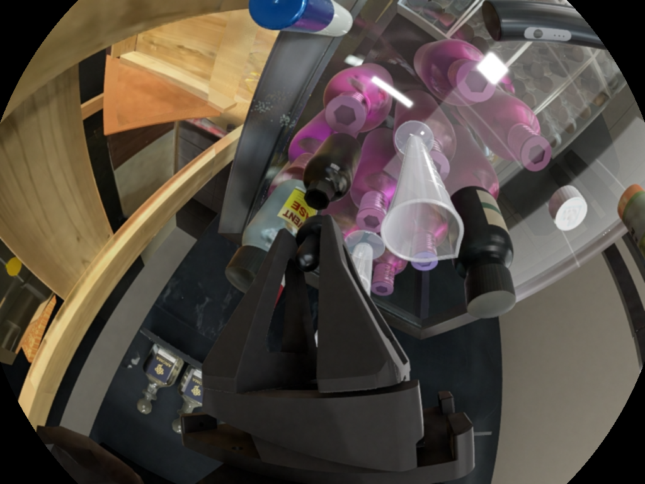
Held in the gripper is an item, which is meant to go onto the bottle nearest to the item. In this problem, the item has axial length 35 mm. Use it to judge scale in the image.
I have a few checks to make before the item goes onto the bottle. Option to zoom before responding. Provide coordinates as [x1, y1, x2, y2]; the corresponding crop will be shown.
[250, 160, 420, 330]
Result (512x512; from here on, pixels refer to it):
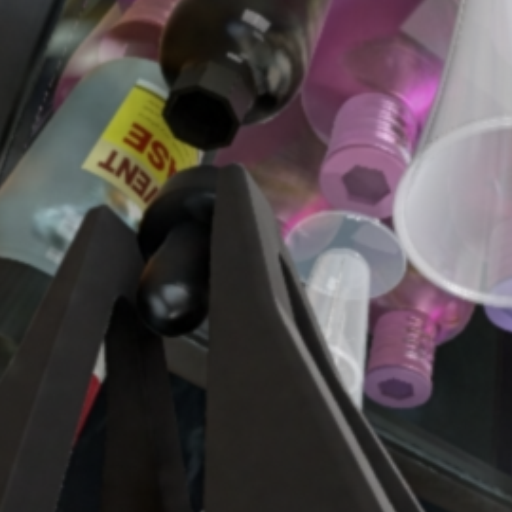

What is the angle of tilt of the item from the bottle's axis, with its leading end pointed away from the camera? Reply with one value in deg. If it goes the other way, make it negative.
+21

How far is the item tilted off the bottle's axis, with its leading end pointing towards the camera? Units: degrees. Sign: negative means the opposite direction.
-21
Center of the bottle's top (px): [200, 119]
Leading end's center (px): [209, 218]
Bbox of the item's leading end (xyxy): [152, 163, 268, 270]
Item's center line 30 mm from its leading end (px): [173, 300]
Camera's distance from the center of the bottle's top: 14.8 cm

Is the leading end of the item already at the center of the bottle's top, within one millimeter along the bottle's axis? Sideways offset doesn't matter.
No
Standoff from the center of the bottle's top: 22.4 mm
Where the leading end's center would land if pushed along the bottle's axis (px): [240, 145]
